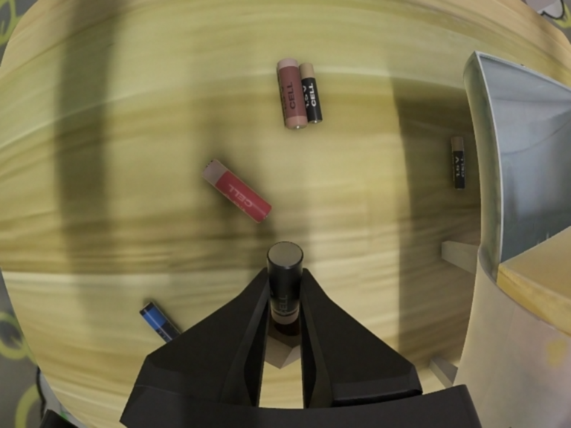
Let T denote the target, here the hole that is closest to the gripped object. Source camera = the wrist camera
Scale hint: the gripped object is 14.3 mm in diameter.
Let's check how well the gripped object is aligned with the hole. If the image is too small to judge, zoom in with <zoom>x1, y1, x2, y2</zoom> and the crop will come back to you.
<zoom>220, 240, 360, 380</zoom>
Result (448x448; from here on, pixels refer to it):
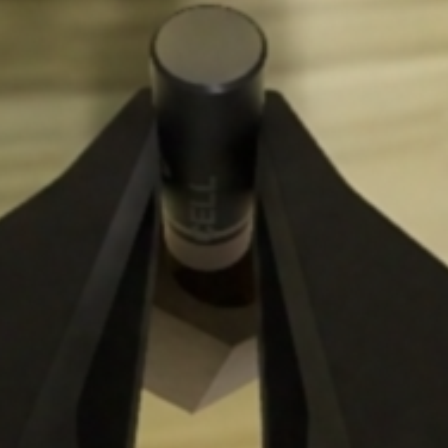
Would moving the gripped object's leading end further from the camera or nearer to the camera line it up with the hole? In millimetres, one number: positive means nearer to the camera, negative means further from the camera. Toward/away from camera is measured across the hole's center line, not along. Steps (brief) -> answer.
Leading end at [207, 237], hole at [224, 256]
Gap along the axis ≈ 0.8 mm
Pushed straight in, it lands at [207, 239]
Its miss has a component of 9.4 px further from the camera
Scale that way ≈ 4.87 px/mm
Offset = 9.4 / 4.87 = 1.9 mm
Answer: 1.9
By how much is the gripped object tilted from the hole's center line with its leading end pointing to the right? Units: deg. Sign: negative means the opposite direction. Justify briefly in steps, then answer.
Leading end at [207, 237]
50 mm back along its center line: [208, 45]
If it were straight, that would be at [288, 31]
The difference has a component of 66.9 px to the left
At about 8.08 px/mm, that's 66.9 / 8.08 = 8.3 mm
Its back end leans asin(8.3 / 50) = 10° that way, so its leading end points to the right
Answer: 10
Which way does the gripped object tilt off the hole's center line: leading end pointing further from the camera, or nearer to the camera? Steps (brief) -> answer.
Leading end at [207, 237]
50 mm back along its center line: [208, 45]
If it were straight, that would be at [288, 31]
The difference has a component of 35.9 px nearer to the camera
At about 5.49 px/mm, that's 35.9 / 5.49 = 6.5 mm
Its back end leans asin(6.5 / 50) = 7° that way, so its leading end points further from the camera
Answer: further
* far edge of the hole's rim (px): [242, 213]
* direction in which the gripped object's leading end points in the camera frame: [0.00, 0.77, 0.64]
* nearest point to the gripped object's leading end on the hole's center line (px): [225, 254]
